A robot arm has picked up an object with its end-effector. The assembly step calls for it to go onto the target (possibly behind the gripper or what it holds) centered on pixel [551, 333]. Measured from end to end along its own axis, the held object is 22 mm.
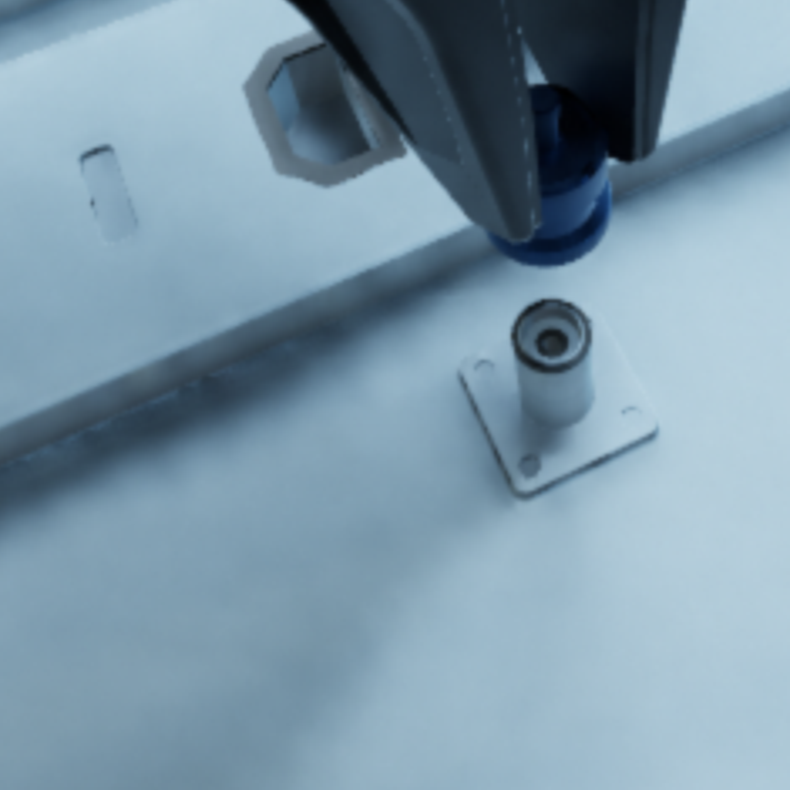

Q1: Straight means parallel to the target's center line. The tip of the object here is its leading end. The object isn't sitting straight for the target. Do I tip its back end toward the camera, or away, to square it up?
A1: Away
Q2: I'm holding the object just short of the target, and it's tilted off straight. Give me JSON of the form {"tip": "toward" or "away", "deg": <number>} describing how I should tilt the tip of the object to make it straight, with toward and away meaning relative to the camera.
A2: {"tip": "toward", "deg": 3}
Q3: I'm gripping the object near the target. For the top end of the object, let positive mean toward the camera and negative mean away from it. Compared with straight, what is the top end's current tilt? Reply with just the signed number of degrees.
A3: 3
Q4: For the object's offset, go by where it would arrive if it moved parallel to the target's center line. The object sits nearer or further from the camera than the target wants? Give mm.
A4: Further, 10.3 mm.
